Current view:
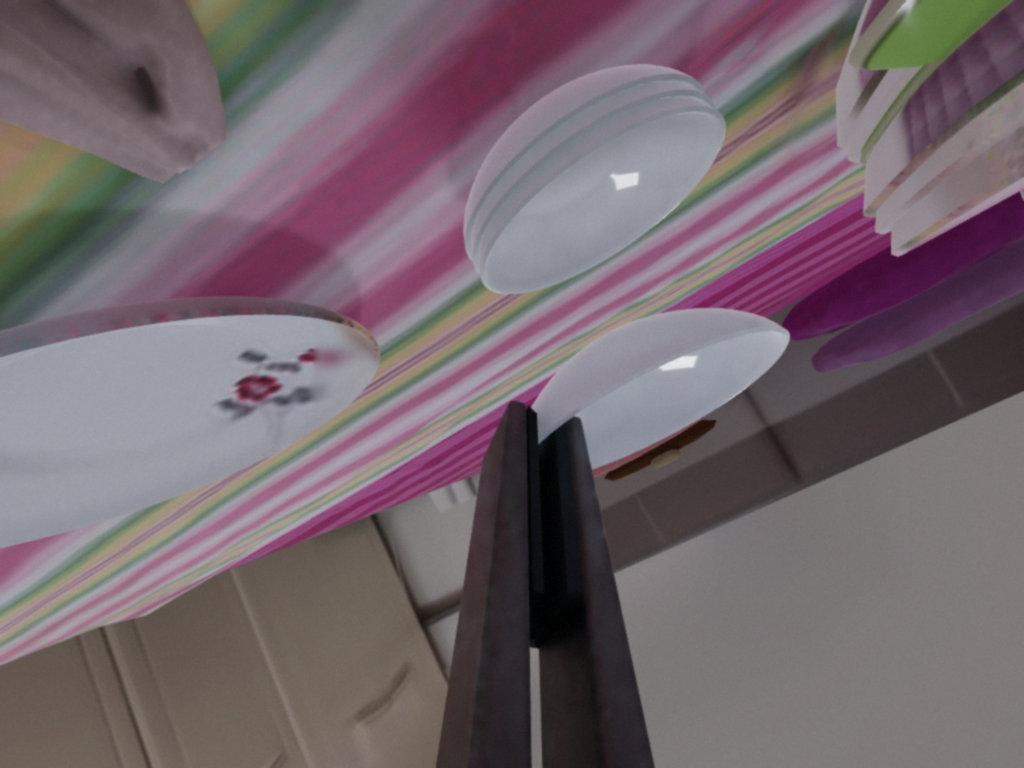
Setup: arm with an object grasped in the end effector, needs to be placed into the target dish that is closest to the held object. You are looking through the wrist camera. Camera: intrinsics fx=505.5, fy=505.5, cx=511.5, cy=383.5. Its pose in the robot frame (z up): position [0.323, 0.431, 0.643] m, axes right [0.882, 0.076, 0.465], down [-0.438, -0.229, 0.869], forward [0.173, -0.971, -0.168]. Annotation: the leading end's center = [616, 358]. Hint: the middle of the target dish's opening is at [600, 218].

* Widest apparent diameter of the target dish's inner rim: 275 px
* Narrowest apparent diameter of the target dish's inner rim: 95 px
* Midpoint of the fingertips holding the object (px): [530, 442]
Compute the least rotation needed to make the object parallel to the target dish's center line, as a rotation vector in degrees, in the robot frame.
[12, 5, 0]
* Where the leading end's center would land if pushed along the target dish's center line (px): [552, 247]
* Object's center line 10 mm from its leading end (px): [633, 387]
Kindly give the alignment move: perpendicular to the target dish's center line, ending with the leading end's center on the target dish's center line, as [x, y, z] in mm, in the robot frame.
[15.1, 5.3, 0.0]
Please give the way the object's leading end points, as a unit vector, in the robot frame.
[0.09, -0.21, -0.97]
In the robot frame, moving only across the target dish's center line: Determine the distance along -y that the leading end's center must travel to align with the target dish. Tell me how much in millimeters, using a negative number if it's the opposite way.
-5.3
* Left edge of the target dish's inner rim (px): [495, 287]
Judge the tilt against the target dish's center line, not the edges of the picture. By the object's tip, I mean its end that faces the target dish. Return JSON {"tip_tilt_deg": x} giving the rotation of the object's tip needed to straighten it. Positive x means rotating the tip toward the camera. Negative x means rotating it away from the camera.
{"tip_tilt_deg": 13}
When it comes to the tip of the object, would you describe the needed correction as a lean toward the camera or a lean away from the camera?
Toward
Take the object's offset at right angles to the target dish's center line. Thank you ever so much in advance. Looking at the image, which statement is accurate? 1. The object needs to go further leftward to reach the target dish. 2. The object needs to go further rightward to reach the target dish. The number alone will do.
2
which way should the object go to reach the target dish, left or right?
right
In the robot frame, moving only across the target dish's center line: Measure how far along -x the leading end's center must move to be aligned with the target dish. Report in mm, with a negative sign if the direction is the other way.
-15.1
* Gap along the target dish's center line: 38.2 mm
